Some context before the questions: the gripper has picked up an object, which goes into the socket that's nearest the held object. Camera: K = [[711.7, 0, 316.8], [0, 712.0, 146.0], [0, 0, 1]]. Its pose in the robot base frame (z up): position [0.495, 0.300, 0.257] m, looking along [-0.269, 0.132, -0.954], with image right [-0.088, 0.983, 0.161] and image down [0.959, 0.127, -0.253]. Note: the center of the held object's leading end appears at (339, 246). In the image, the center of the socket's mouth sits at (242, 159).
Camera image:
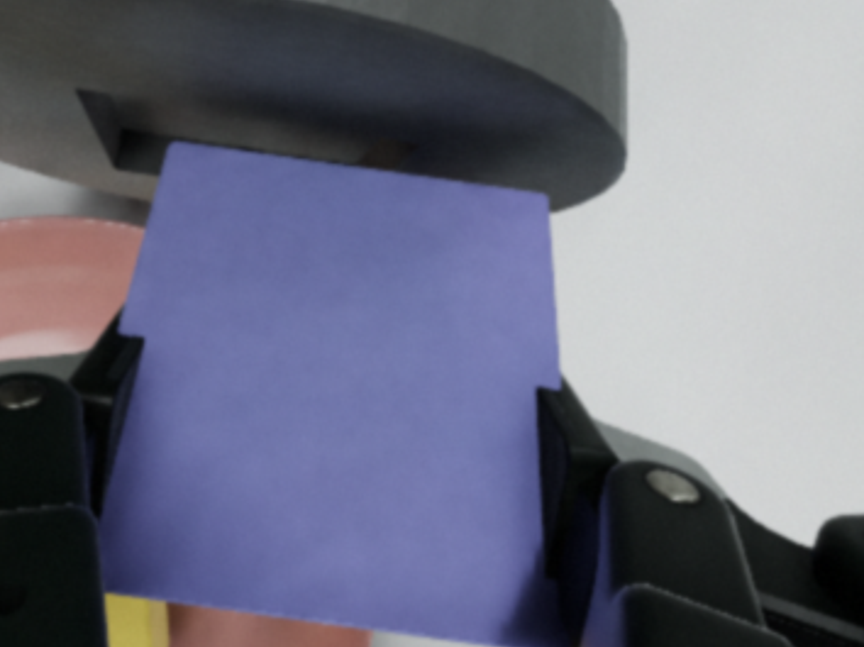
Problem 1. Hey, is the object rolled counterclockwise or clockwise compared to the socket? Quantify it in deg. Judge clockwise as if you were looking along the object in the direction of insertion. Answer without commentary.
Counterclockwise, 7°

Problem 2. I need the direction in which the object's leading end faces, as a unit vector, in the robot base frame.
[-0.95, 0.08, -0.29]

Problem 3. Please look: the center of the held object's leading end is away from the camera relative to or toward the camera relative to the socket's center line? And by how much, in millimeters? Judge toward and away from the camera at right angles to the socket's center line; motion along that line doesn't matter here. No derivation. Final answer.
Toward, 14.0 mm

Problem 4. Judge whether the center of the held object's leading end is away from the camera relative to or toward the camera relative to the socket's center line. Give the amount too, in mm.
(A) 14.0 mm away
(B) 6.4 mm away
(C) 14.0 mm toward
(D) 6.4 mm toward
C

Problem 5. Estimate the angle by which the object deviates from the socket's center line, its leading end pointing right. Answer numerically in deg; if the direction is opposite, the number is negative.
+1

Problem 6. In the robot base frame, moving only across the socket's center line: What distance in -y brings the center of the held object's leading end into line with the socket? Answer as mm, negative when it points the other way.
+20.0

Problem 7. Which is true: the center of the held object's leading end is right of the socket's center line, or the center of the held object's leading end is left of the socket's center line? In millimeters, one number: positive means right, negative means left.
+21.4

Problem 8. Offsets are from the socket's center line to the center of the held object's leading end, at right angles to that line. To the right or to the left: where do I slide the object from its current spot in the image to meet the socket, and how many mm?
To the left, 21.4 mm

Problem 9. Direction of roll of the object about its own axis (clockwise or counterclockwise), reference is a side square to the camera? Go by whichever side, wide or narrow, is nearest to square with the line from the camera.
Clockwise

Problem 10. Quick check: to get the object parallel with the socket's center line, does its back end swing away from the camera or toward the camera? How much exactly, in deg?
Away, 17°

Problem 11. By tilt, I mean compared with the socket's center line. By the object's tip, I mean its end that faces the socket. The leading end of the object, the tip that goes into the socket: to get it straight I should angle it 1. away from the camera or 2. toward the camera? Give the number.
2

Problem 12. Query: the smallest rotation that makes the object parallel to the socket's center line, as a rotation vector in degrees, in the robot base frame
[0, 17, 3]
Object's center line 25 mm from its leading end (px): (324, 380)
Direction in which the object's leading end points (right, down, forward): [0.12, -0.83, 0.54]
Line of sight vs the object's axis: 65°
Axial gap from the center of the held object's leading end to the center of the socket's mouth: 17.8 mm
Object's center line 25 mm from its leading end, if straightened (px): (323, 384)
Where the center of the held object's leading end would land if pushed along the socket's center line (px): (348, 155)
